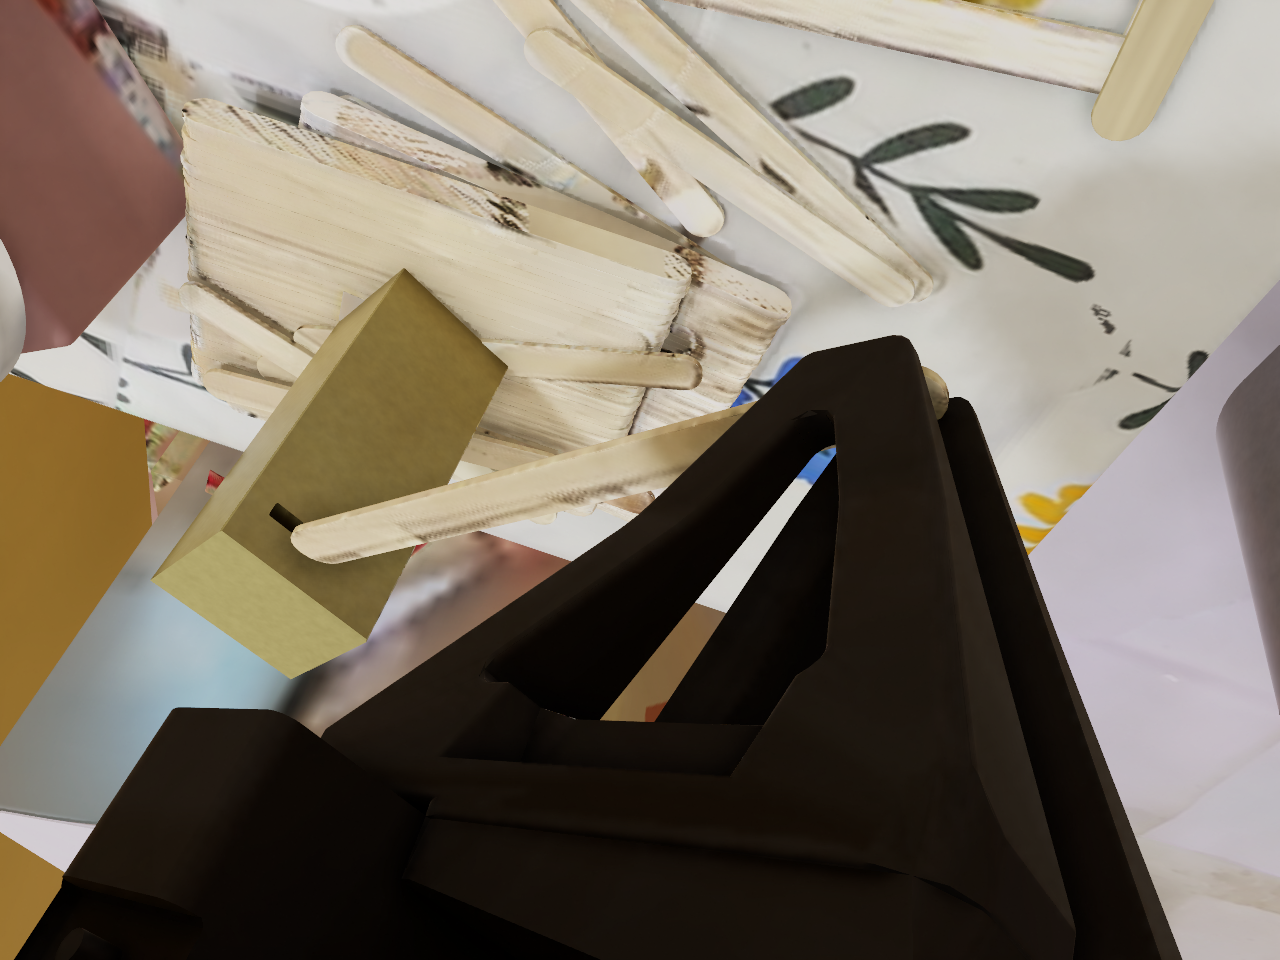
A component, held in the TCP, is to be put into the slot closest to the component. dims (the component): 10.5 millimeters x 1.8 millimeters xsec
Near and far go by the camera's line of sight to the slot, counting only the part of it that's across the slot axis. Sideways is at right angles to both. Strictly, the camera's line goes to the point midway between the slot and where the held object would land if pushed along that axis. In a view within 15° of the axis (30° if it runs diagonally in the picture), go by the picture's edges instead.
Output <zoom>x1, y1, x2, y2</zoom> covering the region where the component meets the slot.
<zoom>120, 330, 480, 690</zoom>
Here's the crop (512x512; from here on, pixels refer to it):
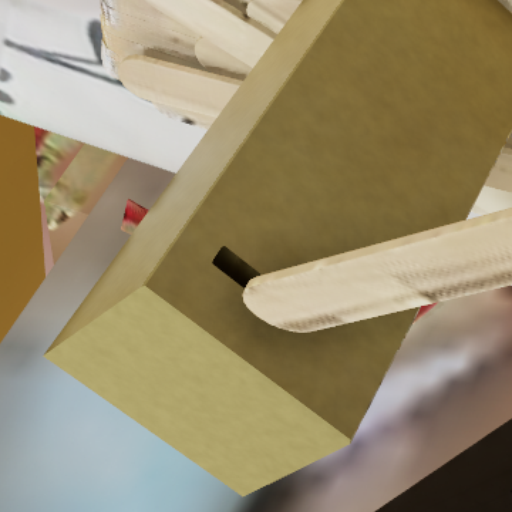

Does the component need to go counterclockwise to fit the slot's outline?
No

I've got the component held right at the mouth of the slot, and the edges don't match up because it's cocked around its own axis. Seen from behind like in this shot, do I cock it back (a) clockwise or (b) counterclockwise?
a

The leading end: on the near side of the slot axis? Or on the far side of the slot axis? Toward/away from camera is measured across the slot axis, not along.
near side

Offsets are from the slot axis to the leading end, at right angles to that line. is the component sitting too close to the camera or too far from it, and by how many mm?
too close to the camera, 10.4 mm

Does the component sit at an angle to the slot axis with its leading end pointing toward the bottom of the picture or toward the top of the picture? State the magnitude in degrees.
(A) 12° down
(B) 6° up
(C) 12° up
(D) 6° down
C

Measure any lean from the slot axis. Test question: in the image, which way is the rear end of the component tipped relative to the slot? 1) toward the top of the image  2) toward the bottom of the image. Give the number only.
2

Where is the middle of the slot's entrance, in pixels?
x=252, y=281

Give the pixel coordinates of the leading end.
x=258, y=310

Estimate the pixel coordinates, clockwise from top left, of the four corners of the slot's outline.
x=223, y=244, x=292, y=298, x=281, y=317, x=211, y=262

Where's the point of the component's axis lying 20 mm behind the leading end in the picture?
x=363, y=284

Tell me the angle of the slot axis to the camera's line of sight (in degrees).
37°

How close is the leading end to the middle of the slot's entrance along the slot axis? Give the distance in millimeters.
11.5 mm

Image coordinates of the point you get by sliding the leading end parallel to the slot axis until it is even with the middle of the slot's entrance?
x=213, y=339
